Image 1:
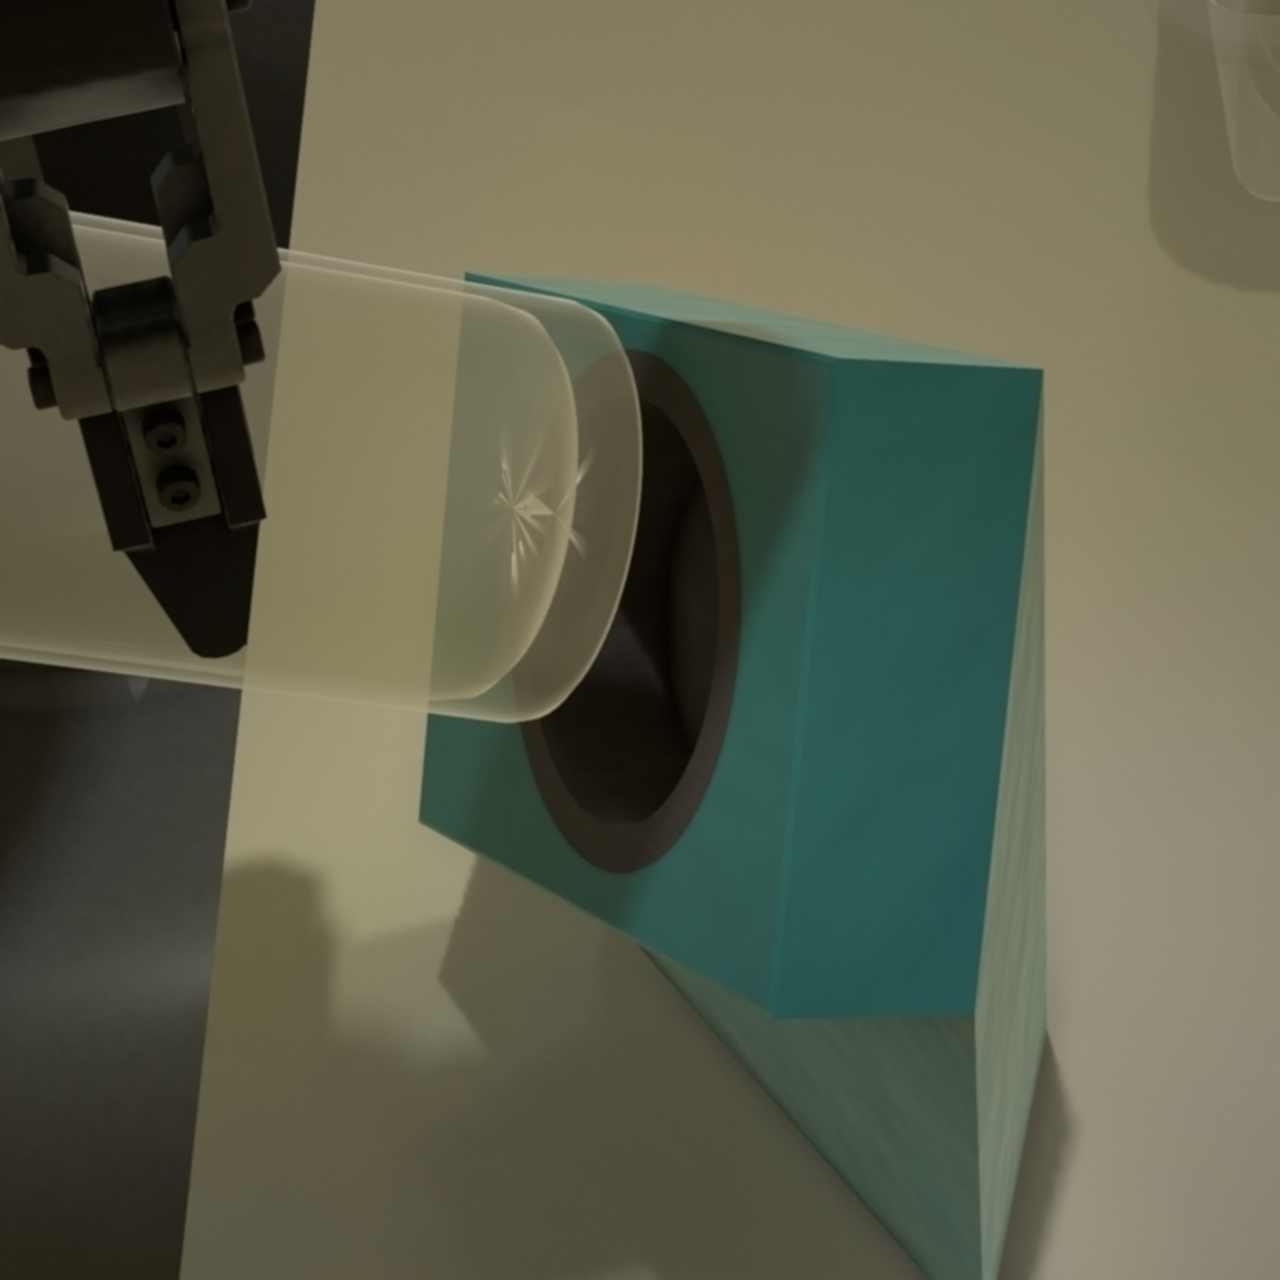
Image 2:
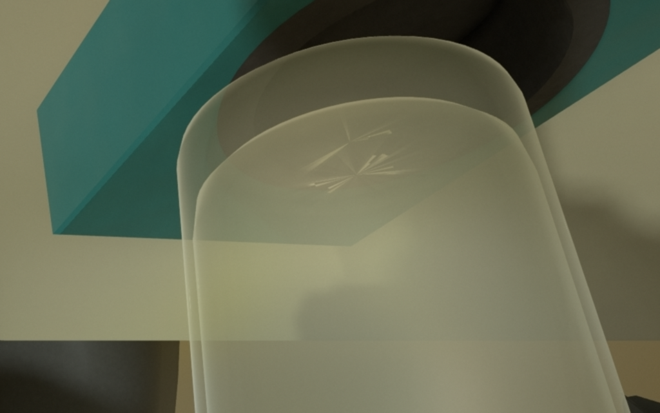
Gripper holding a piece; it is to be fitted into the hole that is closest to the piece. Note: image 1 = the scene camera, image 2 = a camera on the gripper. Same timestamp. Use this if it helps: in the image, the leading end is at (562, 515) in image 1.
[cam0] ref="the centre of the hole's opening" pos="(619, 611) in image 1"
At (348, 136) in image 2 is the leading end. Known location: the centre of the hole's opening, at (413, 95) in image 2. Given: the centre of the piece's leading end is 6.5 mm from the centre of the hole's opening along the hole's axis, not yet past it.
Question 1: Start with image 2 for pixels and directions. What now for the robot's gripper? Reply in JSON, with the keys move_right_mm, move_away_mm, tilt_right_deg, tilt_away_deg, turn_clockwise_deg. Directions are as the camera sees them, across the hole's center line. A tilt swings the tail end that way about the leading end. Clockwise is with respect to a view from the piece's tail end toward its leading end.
{"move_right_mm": 14.0, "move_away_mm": 5.9, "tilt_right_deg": 6, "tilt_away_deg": 3, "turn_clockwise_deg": 0}
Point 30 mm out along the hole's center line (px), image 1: (430, 607)
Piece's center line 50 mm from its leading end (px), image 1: (239, 466)
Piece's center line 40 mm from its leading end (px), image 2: (392, 351)
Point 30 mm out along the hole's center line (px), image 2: (468, 235)
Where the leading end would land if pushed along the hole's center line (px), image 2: (338, 107)
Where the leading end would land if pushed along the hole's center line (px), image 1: (602, 516)
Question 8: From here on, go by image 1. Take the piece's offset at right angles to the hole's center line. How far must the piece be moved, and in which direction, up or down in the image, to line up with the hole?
13.8 mm down
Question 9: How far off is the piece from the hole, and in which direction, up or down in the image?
13.8 mm up
